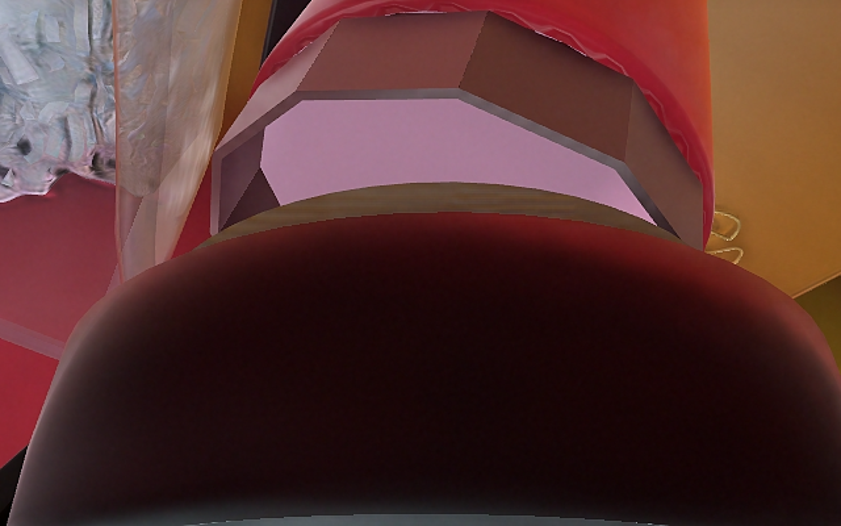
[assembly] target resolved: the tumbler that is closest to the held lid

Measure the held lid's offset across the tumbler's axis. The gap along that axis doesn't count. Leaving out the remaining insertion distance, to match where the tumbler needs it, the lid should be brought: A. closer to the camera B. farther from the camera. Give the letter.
B

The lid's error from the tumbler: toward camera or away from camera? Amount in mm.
Toward camera, 8.4 mm.
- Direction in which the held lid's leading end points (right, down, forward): [0.02, -0.83, 0.56]
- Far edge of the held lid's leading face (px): x=409, y=450
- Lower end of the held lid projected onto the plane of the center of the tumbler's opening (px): x=467, y=265
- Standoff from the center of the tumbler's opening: 17.3 mm
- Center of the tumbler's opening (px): x=436, y=289
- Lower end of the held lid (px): x=439, y=366
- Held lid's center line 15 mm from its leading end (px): x=438, y=483

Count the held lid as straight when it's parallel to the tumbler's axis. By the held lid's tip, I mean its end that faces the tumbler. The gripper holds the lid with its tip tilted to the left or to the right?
The tip is tilted to the left.

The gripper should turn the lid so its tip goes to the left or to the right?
So the tip goes to the right.

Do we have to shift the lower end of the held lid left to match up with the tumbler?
Yes

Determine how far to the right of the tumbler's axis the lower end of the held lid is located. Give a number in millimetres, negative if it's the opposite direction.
3.5

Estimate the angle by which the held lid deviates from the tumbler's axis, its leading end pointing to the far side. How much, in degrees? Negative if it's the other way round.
-1.3

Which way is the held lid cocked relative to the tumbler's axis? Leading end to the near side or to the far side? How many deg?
Near side, 1.3°
